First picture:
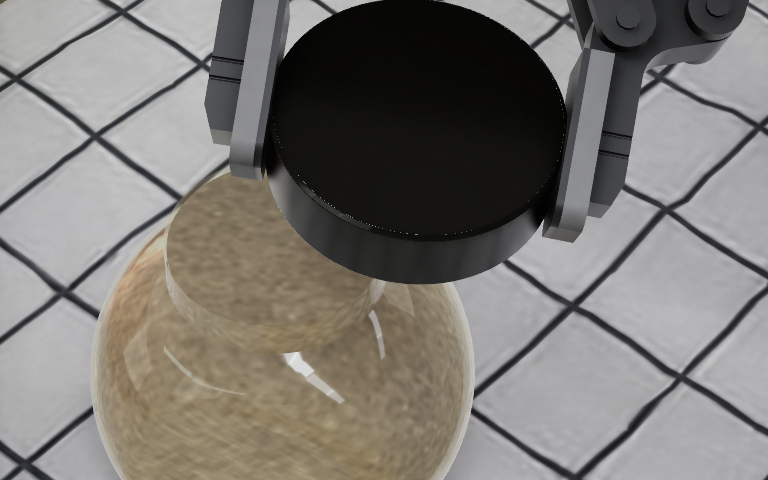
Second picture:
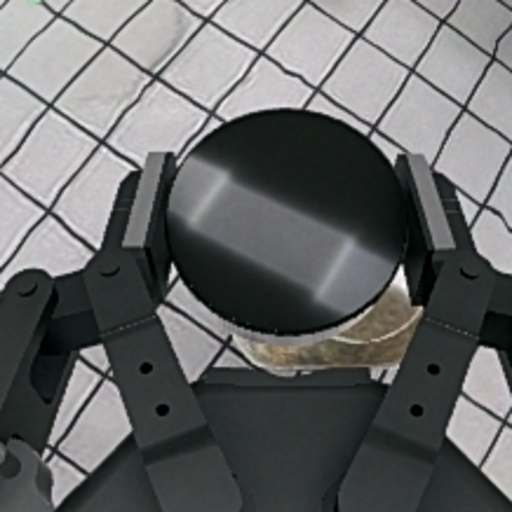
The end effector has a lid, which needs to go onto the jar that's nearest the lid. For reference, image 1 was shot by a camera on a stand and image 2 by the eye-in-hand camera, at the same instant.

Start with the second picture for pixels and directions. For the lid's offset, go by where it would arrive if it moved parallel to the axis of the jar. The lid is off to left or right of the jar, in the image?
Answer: Left
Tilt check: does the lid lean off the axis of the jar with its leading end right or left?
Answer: Right
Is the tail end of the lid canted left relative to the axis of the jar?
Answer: Yes
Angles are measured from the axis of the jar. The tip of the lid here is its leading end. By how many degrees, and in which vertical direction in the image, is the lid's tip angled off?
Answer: 8° down
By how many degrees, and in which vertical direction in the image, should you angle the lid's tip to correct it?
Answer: 8° up
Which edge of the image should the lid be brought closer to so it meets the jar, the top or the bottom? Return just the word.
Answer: bottom
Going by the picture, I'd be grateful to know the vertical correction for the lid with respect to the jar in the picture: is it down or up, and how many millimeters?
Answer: Down, 3.5 mm
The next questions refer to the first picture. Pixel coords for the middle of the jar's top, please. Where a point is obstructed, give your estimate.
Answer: [275, 238]
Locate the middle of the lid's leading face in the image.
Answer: [410, 161]
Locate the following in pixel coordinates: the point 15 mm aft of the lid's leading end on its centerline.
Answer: [418, 119]
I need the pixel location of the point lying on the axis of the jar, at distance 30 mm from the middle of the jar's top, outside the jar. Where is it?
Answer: [269, 148]
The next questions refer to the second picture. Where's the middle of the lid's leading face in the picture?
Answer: [285, 235]
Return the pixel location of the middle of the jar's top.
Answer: [363, 266]
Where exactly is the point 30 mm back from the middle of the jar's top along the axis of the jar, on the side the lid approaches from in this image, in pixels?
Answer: [390, 251]
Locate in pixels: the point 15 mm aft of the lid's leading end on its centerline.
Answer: [287, 215]
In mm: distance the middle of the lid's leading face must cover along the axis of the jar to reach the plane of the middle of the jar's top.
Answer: 33.9 mm
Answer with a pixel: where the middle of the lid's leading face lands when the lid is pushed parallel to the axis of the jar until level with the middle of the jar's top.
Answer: [272, 255]
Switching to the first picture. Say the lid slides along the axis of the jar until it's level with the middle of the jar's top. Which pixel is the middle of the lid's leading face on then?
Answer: [409, 263]
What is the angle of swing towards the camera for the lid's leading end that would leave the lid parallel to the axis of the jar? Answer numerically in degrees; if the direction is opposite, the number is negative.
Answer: +9
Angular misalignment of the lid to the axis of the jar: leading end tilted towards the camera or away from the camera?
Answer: Away
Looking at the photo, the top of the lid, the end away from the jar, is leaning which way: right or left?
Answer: right
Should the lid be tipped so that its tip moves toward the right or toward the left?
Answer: Its tip should move toward the right.
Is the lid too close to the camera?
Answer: Yes.
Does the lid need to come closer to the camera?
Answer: No.
